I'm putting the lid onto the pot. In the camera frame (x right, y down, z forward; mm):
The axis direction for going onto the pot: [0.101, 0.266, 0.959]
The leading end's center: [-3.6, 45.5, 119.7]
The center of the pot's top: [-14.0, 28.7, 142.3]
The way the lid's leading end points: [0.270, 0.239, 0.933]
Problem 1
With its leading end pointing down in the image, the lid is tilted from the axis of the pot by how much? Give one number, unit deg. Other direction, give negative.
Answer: -1

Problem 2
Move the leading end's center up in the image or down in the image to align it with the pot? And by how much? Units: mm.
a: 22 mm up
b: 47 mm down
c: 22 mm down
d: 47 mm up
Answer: a

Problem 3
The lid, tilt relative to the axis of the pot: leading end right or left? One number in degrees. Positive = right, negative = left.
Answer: 10

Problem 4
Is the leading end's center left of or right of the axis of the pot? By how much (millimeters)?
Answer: Right, 12 mm
